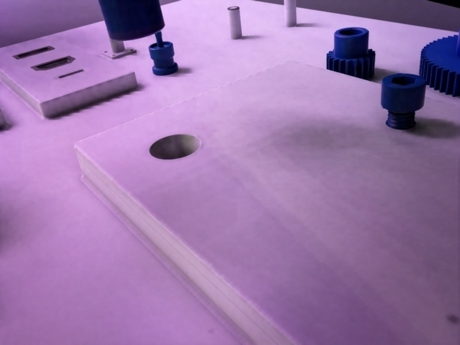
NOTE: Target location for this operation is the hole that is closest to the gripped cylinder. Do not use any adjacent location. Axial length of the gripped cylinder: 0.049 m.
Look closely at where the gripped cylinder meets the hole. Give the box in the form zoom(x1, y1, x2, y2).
zoom(10, 0, 290, 280)
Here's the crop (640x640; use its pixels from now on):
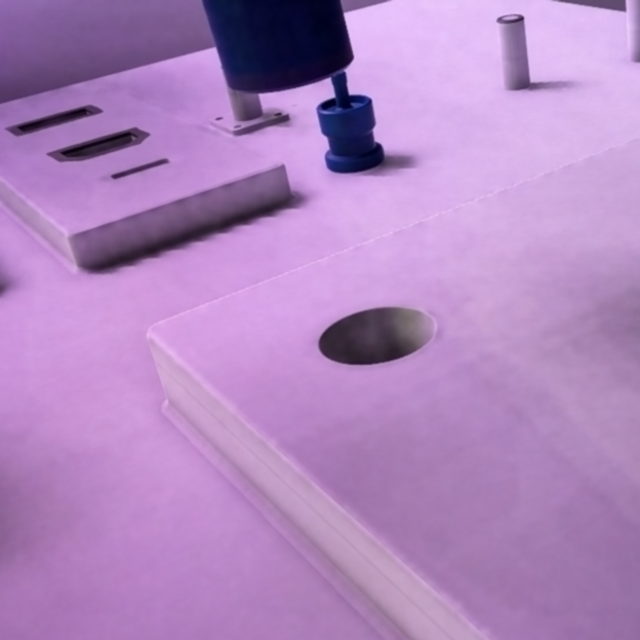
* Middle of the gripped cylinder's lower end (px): [292, 74]
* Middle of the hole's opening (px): [377, 333]
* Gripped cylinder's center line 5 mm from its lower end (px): [280, 32]
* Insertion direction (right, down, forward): [0.11, 0.84, 0.53]
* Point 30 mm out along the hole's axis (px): [336, 129]
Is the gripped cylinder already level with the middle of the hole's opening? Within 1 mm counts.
No
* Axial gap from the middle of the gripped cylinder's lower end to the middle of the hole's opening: 38 mm
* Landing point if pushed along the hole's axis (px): [350, 344]
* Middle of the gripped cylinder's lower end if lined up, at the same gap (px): [324, 65]
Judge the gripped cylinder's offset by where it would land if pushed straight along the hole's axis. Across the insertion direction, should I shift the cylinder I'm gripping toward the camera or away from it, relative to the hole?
I should shift it away from the camera.
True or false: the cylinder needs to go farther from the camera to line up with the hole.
True
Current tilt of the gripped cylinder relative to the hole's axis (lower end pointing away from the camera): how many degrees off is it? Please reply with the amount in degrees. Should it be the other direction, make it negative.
-1.0
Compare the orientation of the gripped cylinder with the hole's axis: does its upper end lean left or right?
Left
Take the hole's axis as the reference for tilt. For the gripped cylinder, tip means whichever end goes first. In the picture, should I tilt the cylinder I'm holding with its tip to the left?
Yes
